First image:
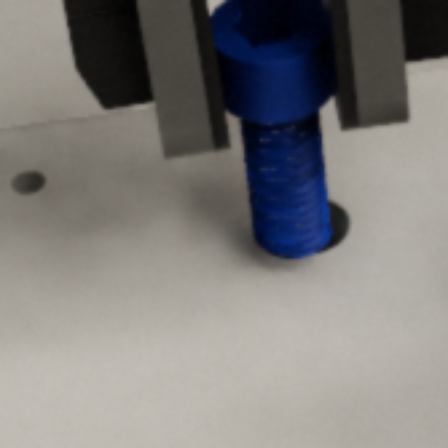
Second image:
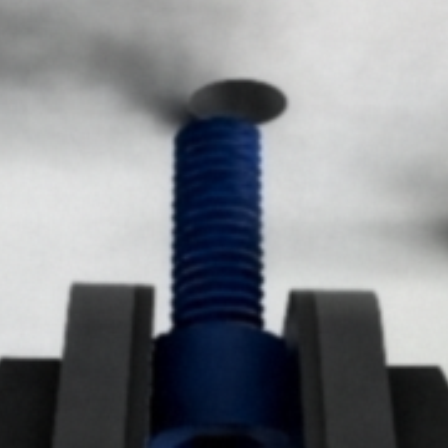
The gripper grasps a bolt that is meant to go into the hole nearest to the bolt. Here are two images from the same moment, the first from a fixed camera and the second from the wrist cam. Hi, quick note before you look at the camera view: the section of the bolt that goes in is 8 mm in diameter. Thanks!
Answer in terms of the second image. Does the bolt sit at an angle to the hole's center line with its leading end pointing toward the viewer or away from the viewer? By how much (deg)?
0.6° away
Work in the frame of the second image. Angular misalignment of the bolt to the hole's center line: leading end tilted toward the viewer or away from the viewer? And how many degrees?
0.6° away
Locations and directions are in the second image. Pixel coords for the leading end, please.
(217, 135)
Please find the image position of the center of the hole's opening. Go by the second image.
(237, 105)
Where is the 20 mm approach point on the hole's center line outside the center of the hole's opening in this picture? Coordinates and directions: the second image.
(240, 316)
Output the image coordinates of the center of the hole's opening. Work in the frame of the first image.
(306, 225)
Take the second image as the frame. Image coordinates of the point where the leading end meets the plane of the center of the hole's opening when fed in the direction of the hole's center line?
(217, 120)
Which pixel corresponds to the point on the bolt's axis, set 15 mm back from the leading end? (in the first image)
(280, 125)
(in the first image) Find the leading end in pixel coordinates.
(292, 235)
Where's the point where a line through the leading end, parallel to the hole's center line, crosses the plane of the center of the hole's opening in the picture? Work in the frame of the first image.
(293, 246)
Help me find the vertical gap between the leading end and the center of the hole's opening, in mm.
1.6
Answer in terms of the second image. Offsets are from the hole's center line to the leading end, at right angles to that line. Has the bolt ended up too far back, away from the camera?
Yes
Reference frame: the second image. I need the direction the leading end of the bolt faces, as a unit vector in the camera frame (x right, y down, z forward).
[-0.03, -0.80, 0.59]
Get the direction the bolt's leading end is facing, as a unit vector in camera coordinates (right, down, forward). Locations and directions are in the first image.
[0.11, 0.71, 0.70]
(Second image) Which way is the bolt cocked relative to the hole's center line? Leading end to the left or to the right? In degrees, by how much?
0.1° right
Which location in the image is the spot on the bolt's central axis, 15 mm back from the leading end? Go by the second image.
(217, 290)
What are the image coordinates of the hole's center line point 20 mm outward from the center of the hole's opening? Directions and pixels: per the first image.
(291, 79)
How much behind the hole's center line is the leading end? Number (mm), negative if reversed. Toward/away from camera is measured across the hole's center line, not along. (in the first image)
-3.1
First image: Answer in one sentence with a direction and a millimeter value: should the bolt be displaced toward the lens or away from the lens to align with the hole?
It should be displaced 3.1 mm away from the lens.
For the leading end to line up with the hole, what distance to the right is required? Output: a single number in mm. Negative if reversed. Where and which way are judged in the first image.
1.6
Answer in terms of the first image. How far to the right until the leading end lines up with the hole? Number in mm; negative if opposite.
1.6
